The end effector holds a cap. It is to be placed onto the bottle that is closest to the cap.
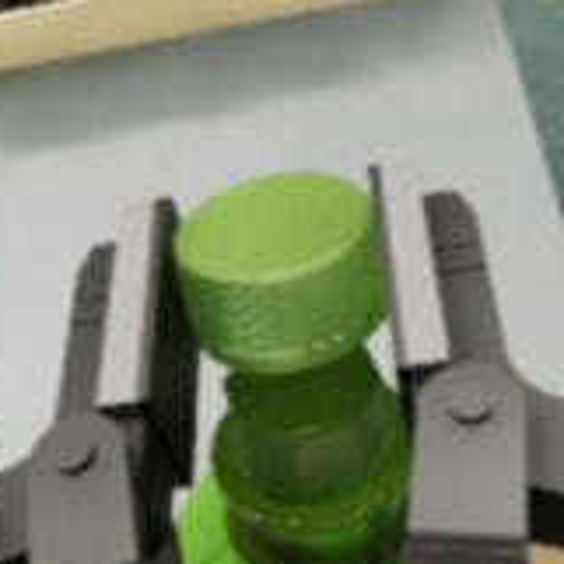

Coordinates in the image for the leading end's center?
(292, 308)

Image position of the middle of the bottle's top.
(301, 380)

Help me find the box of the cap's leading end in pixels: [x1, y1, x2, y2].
[194, 251, 392, 373]

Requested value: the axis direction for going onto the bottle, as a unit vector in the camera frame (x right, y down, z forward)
[0.14, 0.78, 0.61]

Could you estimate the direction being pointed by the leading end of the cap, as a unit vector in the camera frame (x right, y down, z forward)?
[0.20, 0.84, 0.51]

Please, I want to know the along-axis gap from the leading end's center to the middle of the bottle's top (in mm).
11

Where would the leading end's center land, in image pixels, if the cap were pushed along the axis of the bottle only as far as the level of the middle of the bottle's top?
(301, 359)

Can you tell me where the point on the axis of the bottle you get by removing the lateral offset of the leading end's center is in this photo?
(291, 329)

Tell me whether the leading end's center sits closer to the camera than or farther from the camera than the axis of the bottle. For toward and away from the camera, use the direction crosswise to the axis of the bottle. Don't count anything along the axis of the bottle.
farther

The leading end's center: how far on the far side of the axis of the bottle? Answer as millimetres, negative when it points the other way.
4

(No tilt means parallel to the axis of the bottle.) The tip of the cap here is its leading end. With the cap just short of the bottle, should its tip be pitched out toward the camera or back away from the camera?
Back away from the camera

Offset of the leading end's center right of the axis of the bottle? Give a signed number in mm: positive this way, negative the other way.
1

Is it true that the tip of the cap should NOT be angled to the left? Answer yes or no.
no

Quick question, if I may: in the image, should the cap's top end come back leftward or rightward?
It should come back 2° rightward.

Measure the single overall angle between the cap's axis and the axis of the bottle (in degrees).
7
